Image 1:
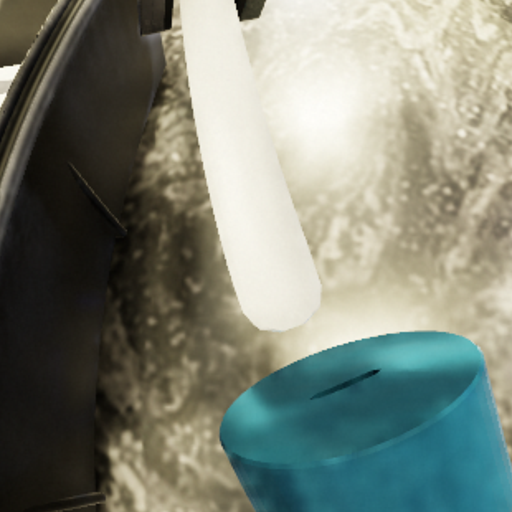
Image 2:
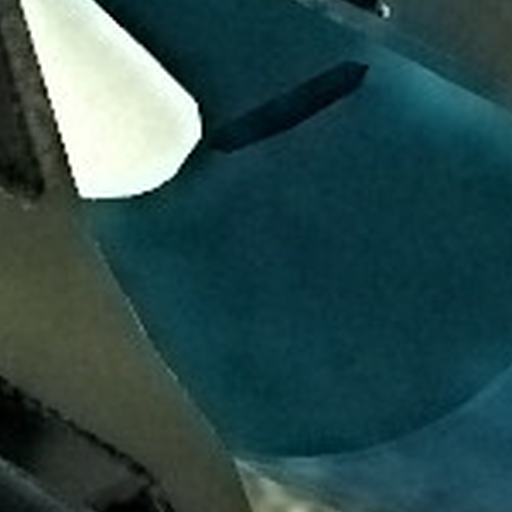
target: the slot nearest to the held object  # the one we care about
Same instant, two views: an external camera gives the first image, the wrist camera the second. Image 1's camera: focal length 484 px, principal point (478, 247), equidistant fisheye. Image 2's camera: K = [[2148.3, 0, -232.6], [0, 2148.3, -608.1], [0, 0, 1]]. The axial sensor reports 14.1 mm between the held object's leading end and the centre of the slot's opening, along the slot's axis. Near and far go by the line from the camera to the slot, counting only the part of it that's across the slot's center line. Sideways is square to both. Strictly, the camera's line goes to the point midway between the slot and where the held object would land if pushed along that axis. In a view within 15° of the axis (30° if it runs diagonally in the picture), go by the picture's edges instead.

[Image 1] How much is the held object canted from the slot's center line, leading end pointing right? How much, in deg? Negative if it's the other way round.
4
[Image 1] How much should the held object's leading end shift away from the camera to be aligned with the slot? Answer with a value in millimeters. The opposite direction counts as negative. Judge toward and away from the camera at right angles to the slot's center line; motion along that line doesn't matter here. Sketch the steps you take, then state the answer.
Image 1: leading end at (294, 327), slot at (346, 384)
Image 2: leading end at (154, 178), slot at (289, 110)
Let g be the gap along the axis, d the offset away from image 1's camera, and s the offset to the right in image 1
s ≈ -5.0 mm
In image 1 it looks 10.1 mm out along the axis: 0.93 g + 0.37 d + 0.01 s = 10.1
In image 2 it looks 9.1 mm across the axis (down is positive): -0.67 d - 0.74 s = 9.1
Solving: g = 14.1 mm, d = -8.1 mm
So: 8.1
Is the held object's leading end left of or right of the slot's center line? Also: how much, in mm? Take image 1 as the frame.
5.0 mm left
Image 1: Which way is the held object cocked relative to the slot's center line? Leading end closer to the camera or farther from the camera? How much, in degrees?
14° closer
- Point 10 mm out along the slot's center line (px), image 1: (328, 330)
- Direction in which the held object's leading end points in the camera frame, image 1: [0.37, 0.93, -0.02]
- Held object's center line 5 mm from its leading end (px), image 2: (113, 140)
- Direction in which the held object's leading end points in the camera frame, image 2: [0.63, 0.66, 0.42]
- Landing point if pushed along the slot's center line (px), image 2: (247, 235)
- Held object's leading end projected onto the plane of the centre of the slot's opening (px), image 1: (324, 411)
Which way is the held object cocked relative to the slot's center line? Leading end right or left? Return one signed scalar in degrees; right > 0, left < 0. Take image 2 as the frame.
4
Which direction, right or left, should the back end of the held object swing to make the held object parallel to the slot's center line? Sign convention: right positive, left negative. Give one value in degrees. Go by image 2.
4
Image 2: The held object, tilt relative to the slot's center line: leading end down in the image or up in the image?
Down
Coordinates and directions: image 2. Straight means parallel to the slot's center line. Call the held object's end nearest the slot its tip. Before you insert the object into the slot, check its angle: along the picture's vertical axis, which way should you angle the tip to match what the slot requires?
Up
